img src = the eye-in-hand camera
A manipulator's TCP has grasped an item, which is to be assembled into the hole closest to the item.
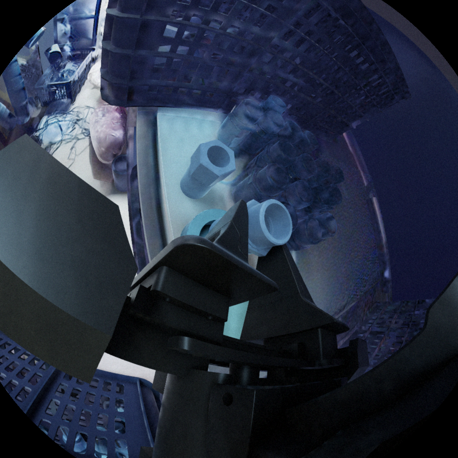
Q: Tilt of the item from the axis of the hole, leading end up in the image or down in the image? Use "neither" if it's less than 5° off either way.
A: neither

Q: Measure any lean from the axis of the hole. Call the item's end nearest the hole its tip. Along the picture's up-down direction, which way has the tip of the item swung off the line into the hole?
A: Upward

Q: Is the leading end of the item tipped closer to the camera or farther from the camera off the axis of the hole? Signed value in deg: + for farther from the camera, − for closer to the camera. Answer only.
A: -4

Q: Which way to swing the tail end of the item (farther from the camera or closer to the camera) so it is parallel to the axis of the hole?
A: closer

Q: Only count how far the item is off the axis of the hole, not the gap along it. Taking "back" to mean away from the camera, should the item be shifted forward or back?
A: forward

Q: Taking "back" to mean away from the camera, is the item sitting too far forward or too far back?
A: too far back
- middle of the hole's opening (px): (219, 240)
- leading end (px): (225, 237)
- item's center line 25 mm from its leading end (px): (244, 231)
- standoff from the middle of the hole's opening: 5.5 mm
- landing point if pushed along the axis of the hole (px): (222, 238)
